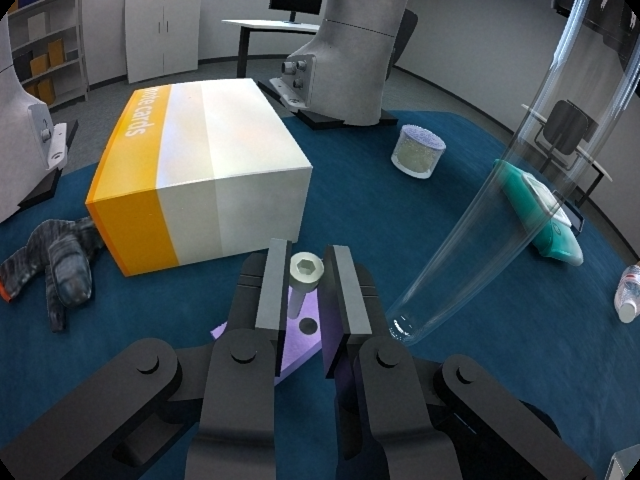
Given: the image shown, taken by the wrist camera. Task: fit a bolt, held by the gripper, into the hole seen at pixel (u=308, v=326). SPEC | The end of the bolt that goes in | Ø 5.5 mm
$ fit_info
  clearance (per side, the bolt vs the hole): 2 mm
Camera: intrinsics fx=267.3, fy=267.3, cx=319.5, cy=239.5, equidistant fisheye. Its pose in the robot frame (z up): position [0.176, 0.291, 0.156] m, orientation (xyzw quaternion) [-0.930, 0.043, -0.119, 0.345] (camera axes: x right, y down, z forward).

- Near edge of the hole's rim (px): (305, 334)
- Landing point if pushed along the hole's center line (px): (289, 325)
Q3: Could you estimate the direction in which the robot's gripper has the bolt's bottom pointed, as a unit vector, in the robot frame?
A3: [0.01, 0.07, -1.00]
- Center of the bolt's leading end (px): (292, 314)
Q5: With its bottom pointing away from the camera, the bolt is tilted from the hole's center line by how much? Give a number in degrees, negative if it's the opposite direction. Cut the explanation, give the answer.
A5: 4
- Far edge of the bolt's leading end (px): (294, 308)
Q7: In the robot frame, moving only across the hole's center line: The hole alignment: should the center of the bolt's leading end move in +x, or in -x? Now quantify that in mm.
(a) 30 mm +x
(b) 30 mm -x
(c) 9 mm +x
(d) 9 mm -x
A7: c
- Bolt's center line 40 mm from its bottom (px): (305, 269)
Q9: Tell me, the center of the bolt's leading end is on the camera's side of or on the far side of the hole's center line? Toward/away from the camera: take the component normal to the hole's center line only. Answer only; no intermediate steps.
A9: Camera's side
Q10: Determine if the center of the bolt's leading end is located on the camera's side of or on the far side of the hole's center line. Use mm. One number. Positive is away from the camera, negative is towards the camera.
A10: -3
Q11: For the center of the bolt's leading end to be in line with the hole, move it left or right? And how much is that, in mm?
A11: Right, 9 mm
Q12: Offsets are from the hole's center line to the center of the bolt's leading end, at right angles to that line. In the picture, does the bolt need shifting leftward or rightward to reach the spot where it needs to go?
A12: It needs shifting rightward.
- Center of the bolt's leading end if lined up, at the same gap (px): (313, 314)
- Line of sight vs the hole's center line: 25 degrees
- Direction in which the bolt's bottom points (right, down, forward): [-0.19, 0.60, 0.78]
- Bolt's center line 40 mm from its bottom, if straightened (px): (306, 262)
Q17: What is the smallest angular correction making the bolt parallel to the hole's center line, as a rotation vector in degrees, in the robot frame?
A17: [-4, 1, 0]
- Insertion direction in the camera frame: [-0.19, 0.65, 0.73]
